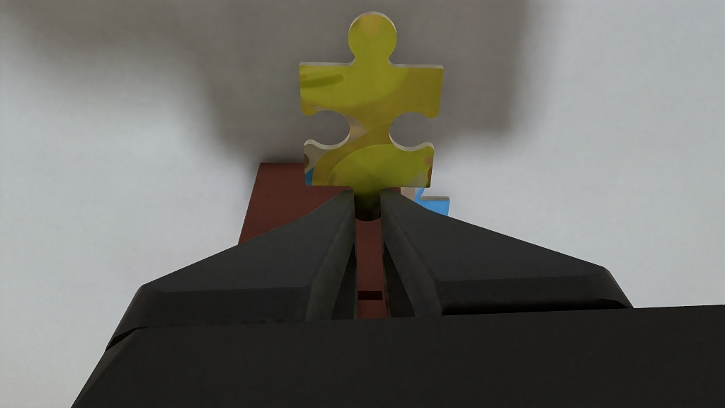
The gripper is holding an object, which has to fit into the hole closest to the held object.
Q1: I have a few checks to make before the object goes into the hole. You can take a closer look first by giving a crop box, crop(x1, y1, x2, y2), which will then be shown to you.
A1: crop(200, 0, 590, 390)
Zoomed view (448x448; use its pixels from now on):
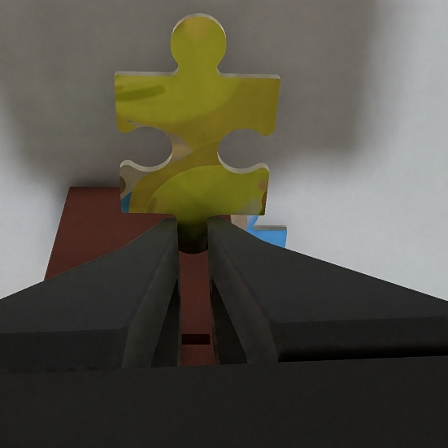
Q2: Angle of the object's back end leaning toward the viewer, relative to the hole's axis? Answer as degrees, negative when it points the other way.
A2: -1
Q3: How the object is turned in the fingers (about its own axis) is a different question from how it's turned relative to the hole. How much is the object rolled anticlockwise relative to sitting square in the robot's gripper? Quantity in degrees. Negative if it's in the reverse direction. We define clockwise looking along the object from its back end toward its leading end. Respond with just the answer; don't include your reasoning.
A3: -1
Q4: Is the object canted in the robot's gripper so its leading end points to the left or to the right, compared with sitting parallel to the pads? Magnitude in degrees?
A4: 3° left
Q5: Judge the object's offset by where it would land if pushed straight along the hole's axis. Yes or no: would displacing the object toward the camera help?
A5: Yes
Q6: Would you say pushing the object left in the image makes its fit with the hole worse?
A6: No
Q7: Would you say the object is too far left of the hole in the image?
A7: No
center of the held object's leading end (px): (191, 251)
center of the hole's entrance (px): (142, 338)
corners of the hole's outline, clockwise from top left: (76, 333), (210, 333), (210, 344), (74, 343)
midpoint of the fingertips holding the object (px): (193, 243)
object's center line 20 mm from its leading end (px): (194, 170)
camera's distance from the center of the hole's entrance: 13.8 cm
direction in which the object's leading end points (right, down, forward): [-0.02, 0.81, 0.59]
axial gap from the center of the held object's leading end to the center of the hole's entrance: 19.7 mm
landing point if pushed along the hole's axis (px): (190, 316)
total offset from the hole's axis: 13.0 mm
